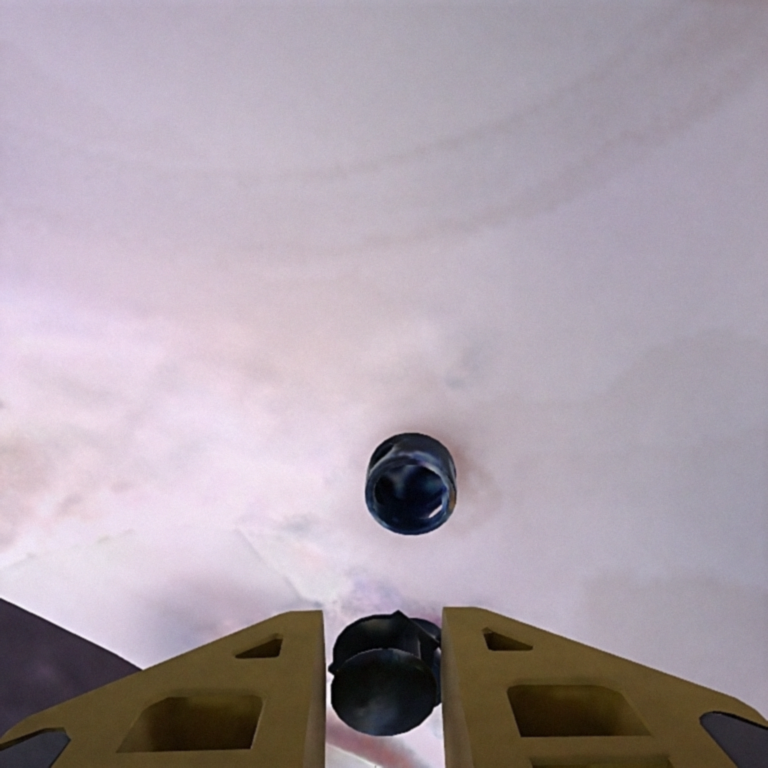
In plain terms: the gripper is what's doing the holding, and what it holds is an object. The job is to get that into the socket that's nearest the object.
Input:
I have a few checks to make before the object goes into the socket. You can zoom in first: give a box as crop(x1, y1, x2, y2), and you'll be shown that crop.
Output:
crop(170, 350, 580, 760)
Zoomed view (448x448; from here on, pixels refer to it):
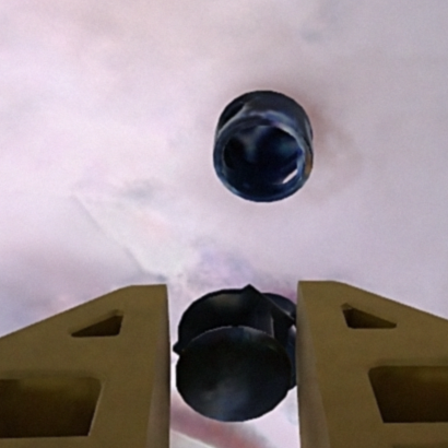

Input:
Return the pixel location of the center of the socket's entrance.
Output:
[262, 162]

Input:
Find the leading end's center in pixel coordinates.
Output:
[232, 331]

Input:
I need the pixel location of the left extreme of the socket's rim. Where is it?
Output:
[221, 159]

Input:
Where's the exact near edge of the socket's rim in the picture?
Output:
[265, 126]

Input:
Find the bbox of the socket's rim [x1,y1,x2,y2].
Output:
[221, 126, 304, 197]

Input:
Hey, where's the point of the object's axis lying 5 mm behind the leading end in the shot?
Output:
[233, 363]

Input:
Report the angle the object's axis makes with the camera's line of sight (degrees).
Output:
43

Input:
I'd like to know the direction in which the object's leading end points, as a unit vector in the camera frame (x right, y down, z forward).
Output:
[-0.02, -0.39, 0.92]

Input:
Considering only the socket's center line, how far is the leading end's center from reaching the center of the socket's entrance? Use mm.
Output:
37.0 mm

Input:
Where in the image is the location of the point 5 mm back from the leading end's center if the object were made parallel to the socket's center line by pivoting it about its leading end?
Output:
[230, 363]

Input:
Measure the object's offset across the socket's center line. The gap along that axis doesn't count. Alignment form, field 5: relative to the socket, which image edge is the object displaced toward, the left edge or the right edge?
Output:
Left edge

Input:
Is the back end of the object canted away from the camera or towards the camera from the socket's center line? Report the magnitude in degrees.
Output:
1 degree towards

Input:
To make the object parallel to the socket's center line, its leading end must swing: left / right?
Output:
right

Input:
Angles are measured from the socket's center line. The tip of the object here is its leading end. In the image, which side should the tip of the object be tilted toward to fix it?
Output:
Right
